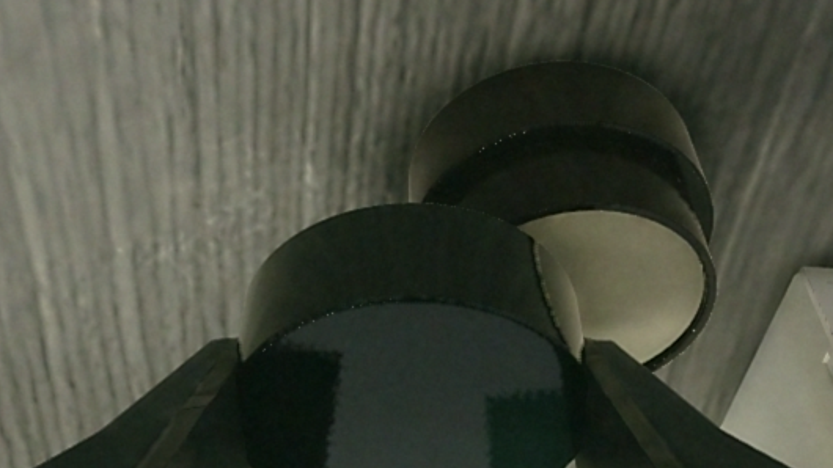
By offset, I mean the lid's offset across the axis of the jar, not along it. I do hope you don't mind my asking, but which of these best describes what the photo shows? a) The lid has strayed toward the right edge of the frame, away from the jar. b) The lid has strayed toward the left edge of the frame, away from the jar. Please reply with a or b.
b
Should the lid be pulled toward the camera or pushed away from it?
pushed
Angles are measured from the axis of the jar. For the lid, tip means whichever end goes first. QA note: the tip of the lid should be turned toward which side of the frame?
Left
